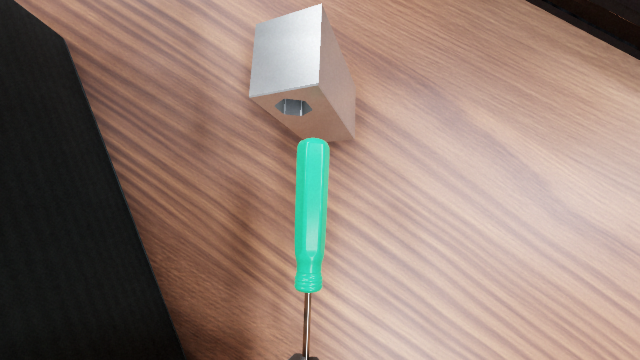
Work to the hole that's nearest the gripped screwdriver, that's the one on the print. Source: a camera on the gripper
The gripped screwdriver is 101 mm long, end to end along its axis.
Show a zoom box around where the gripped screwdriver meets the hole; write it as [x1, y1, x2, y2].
[200, 50, 420, 270]
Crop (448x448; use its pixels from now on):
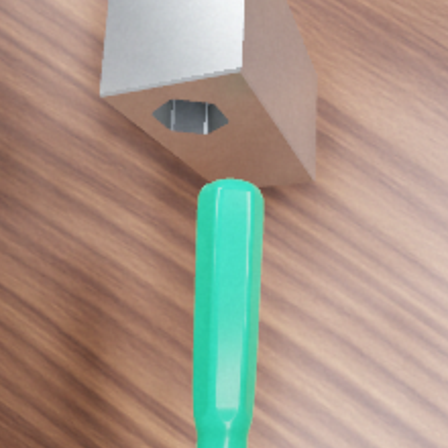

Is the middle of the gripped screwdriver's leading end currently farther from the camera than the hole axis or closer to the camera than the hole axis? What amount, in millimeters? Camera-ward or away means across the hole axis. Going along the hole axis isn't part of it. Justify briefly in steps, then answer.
Leading end at (231, 182), hole at (190, 118)
Gap along the axis ≈ 13.0 mm
Pushed straight in, it lands at (234, 114)
Its miss has a component of 6.9 px closer to the camera
Scale that way ≈ 2.56 px/mm
Offset = 6.9 / 2.56 = 2.7 mm
Answer: closer, 2.7 mm

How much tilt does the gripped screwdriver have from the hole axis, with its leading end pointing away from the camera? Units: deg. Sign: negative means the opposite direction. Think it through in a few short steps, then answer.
If it were straight, the gripped screwdriver would be seen about 71° from end-on
It's seen about 73° from end-on
Its back end leans 73 - 71 = 2° farther from the camera, so its leading end points closer to the camera
Answer: -2

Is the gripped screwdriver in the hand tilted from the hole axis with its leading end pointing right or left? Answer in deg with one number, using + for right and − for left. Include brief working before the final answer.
Leading end at (231, 182)
30 mm back along its center line: (225, 354)
If it were straight, that would be at (224, 354)
The difference has a component of 1.3 px right
At about 5.95 px/mm, that's 1.3 / 5.95 = 0.2 mm
Its back end leans asin(0.2 / 30) = 0° that way
Answer: 0

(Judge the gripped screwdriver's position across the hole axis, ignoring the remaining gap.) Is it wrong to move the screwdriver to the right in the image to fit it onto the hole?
Yes

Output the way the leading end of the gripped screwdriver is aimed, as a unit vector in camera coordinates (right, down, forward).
[0.03, -0.99, 0.13]

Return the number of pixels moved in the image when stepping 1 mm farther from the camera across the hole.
2.5
